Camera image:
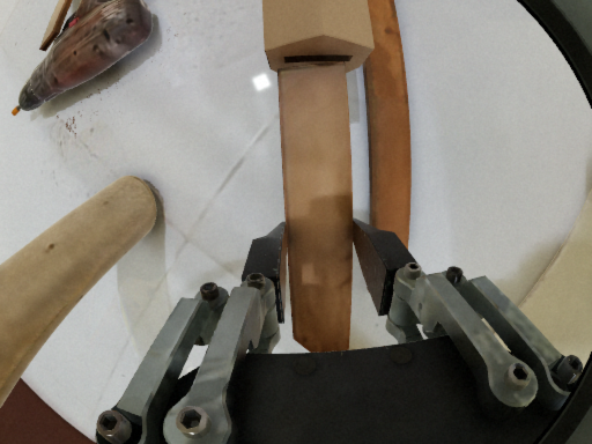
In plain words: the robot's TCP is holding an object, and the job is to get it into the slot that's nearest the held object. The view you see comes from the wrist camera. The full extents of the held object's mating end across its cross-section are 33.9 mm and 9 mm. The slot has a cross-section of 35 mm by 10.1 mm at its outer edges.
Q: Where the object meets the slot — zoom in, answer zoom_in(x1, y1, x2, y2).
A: zoom_in(160, 0, 510, 350)
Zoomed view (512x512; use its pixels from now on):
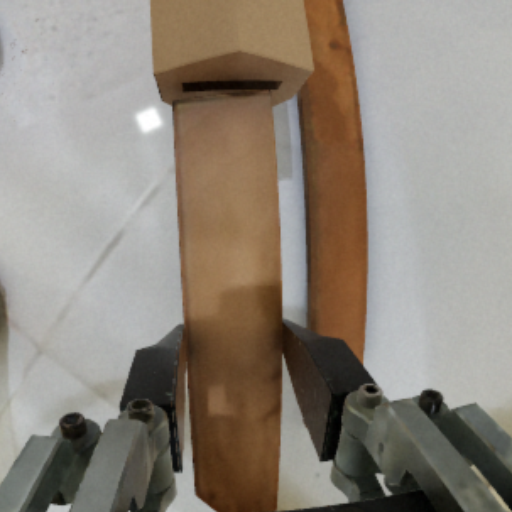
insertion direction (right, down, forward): [-0.06, -0.96, -0.26]
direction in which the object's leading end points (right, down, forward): [-0.05, -0.98, -0.21]
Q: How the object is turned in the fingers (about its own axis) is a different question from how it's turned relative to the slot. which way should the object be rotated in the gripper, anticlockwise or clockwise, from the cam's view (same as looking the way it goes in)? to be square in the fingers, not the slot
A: clockwise
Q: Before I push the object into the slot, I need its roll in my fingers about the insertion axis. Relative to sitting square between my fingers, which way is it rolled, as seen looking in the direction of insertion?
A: Counterclockwise
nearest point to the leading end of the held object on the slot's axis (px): (232, 96)
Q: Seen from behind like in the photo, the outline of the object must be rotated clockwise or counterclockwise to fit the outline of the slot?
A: clockwise
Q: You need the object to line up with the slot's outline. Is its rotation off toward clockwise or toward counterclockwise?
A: It's off toward counterclockwise.
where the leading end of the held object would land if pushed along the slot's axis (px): (221, 85)
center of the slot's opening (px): (231, 85)
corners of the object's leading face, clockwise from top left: (172, 97), (270, 89), (270, 98), (177, 105)
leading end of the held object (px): (222, 96)
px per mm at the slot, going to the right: 2.8
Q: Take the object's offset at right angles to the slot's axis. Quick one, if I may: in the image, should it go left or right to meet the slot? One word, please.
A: right
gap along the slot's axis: 4.6 mm
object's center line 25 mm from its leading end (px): (226, 163)
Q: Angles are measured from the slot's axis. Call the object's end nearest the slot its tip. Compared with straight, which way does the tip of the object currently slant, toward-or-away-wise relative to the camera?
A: Away from the camera
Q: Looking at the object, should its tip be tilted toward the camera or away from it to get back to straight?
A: toward
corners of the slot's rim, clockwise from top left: (181, 82), (283, 80), (277, 89), (182, 92)
